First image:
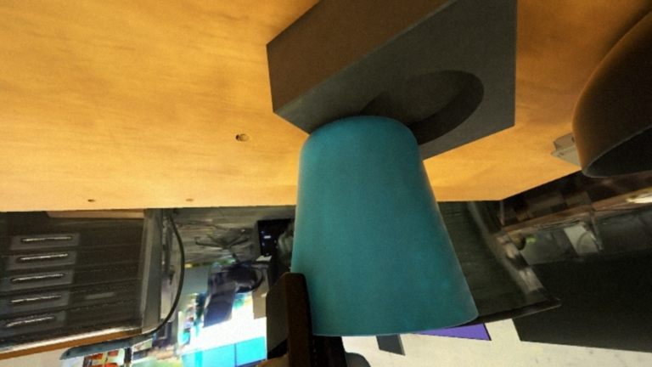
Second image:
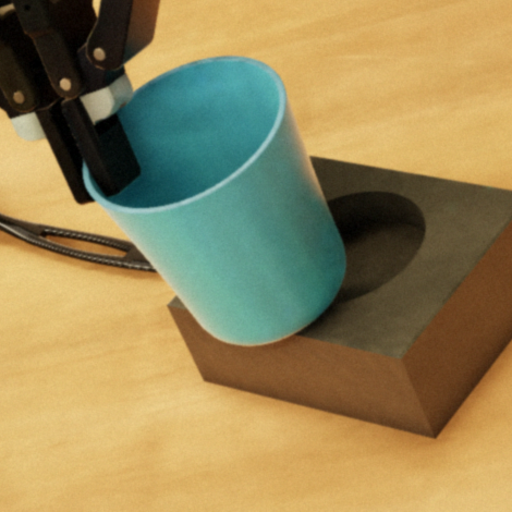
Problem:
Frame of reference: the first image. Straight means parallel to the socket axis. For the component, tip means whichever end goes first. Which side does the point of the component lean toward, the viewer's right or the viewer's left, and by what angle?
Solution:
The viewer's right, 5°
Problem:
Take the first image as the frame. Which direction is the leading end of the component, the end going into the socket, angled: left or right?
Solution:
right
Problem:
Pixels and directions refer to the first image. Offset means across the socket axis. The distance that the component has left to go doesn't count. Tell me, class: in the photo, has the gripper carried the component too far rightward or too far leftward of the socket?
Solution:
It has carried it too far leftward.
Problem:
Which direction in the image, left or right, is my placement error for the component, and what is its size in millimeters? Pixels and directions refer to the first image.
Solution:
Left, 31.8 mm
